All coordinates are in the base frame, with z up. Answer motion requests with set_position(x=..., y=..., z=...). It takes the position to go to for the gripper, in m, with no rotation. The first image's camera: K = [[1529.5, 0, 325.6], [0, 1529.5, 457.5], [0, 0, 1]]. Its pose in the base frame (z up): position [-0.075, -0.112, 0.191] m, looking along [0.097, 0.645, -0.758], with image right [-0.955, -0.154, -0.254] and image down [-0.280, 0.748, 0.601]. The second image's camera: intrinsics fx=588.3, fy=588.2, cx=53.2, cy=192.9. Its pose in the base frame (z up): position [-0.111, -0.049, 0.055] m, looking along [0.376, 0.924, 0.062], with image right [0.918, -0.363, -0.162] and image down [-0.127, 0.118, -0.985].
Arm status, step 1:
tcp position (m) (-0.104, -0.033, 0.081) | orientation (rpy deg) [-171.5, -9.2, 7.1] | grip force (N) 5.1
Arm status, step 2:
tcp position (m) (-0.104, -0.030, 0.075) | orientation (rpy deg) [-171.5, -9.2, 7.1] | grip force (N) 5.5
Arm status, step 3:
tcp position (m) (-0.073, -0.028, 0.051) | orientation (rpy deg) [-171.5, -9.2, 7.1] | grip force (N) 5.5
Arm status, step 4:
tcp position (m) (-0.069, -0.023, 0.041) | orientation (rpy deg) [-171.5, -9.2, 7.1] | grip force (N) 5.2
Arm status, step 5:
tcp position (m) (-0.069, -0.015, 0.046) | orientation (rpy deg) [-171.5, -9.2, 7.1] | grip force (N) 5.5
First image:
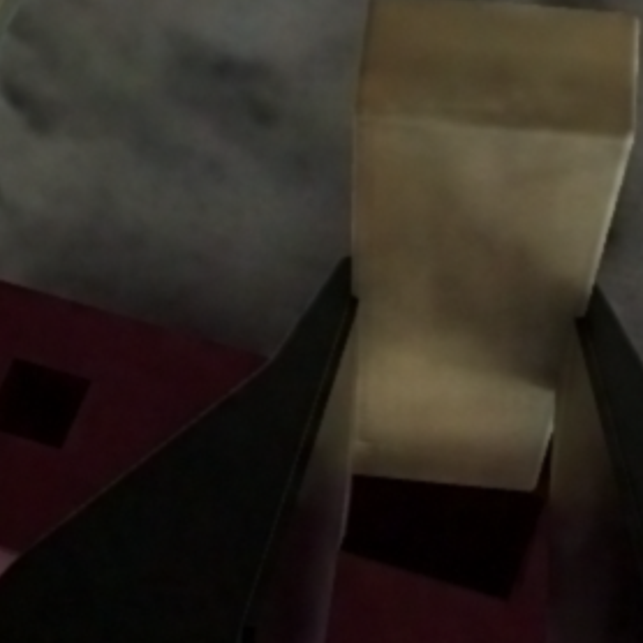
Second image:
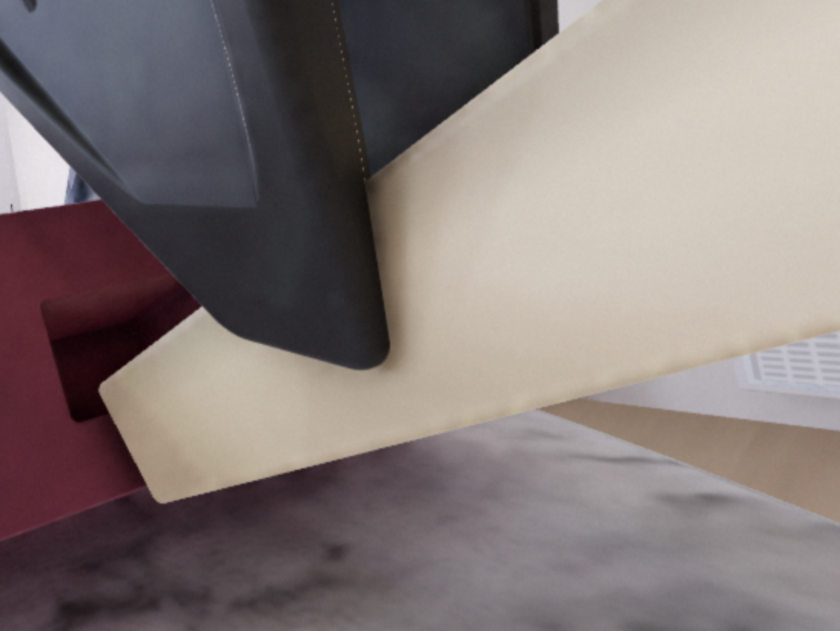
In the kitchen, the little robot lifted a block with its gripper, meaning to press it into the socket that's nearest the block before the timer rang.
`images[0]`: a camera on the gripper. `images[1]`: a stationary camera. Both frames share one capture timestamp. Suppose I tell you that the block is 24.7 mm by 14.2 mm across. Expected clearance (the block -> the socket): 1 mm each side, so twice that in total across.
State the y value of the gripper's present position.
-0.015 m
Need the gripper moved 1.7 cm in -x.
set_position(x=-0.086, y=-0.015, z=0.046)
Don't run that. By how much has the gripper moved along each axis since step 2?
(0.035, 0.015, -0.029)
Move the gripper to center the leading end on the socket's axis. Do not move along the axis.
set_position(x=-0.071, y=-0.011, z=0.055)
